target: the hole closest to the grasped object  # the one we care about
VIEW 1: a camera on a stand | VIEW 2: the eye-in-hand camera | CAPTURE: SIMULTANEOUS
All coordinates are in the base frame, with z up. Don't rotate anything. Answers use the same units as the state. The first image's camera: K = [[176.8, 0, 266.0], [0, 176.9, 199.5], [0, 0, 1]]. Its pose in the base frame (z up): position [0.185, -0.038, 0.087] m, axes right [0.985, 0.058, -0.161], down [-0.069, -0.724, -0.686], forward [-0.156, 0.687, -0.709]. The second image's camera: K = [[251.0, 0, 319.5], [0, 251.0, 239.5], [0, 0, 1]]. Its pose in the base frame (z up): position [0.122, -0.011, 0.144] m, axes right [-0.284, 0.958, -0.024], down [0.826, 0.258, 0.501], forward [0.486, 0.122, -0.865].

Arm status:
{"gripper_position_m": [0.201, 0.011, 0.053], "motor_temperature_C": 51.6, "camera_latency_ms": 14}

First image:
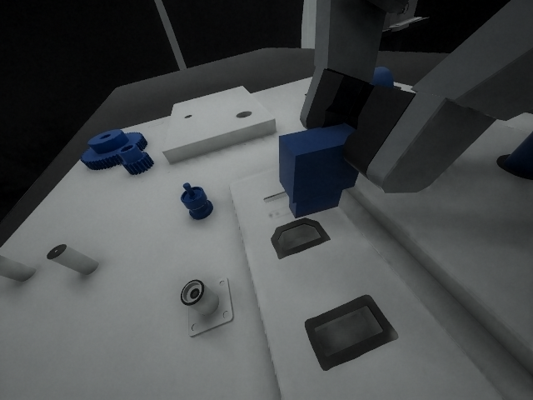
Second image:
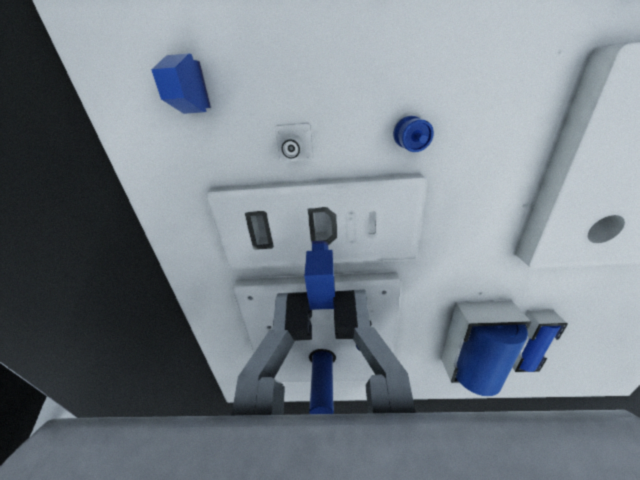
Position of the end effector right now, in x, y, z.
[0.201, 0.011, 0.053]

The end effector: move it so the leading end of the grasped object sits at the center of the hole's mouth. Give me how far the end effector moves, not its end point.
[-0.006, -0.001, -0.019]

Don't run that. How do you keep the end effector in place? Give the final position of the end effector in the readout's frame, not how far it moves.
[0.201, 0.011, 0.053]

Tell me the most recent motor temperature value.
51.6 C
